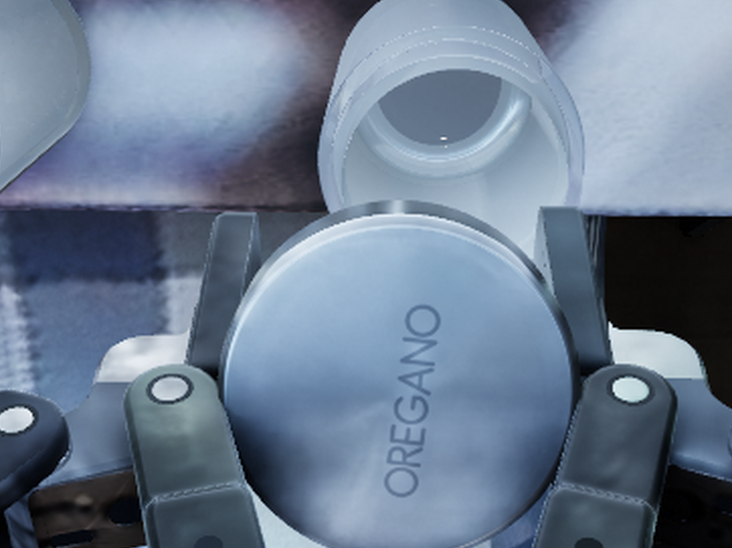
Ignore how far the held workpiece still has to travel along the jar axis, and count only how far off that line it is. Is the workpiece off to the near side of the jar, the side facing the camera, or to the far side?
far
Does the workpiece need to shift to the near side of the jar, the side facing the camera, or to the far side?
near
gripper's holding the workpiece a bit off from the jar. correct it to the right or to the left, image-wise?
to the right
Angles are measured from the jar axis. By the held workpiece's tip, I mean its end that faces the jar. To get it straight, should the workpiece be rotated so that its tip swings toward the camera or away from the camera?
Toward the camera
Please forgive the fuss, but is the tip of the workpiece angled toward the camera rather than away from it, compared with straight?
No
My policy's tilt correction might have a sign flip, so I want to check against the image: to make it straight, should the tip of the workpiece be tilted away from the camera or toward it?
The tip should be tilted toward the camera.
